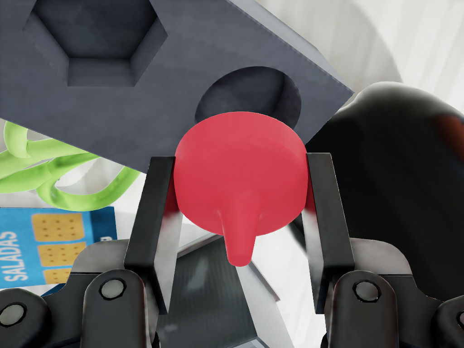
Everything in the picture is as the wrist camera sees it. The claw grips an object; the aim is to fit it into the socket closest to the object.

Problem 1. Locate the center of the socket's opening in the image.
(248, 116)

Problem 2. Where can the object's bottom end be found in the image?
(241, 166)

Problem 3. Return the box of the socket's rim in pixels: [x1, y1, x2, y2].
[194, 66, 301, 159]

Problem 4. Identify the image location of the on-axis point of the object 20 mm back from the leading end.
(240, 216)

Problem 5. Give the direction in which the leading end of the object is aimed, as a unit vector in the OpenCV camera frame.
[0.03, -0.68, 0.73]

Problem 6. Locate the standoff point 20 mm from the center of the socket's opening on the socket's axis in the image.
(263, 147)

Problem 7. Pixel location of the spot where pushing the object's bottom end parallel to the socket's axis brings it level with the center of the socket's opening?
(212, 93)

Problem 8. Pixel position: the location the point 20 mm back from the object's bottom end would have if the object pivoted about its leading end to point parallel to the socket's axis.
(260, 214)

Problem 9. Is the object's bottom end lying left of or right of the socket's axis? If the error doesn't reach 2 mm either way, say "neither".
Left

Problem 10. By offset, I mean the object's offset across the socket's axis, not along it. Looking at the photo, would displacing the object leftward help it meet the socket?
No

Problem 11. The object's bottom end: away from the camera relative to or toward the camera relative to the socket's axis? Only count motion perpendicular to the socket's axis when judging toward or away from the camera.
Toward

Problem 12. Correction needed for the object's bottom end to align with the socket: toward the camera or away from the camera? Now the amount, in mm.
17 mm away

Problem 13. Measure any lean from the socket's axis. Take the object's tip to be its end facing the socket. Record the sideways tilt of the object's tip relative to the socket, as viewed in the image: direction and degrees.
Right, 15°
